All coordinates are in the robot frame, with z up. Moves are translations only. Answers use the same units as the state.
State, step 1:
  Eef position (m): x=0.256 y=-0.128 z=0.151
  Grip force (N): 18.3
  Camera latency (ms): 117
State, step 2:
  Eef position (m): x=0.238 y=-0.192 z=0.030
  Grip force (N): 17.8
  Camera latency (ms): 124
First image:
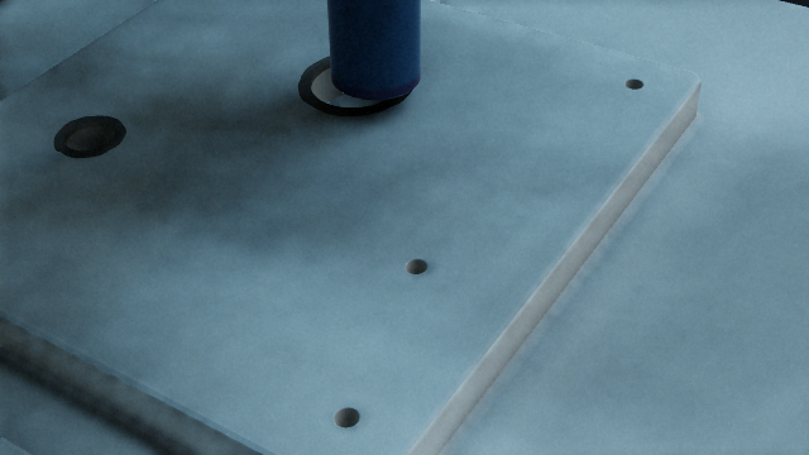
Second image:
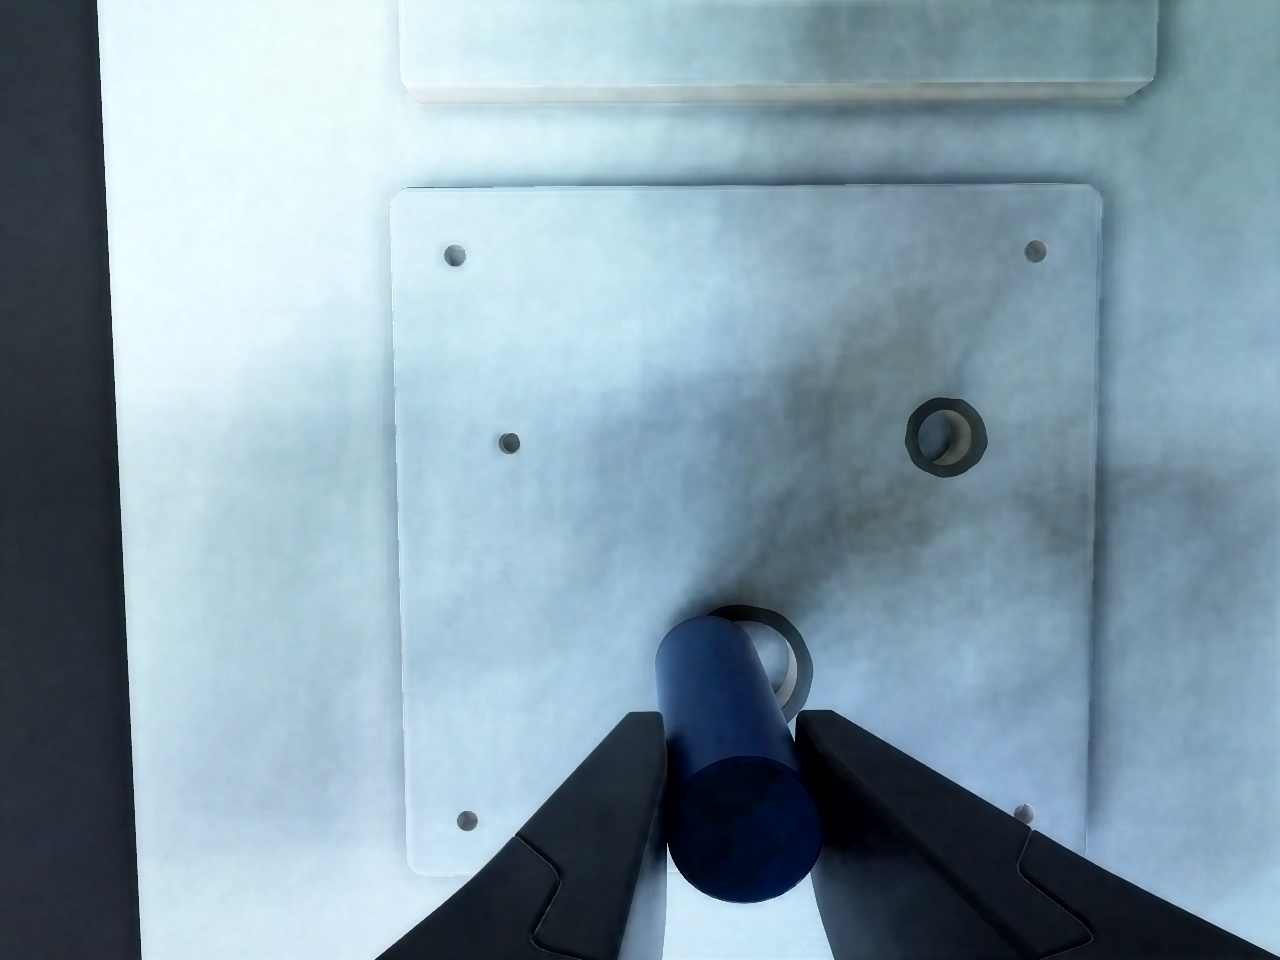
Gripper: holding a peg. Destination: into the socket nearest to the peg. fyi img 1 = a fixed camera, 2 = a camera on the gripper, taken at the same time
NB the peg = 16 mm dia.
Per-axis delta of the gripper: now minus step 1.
x=-0.018 y=-0.064 z=-0.121

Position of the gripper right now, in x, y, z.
x=0.238 y=-0.192 z=0.030
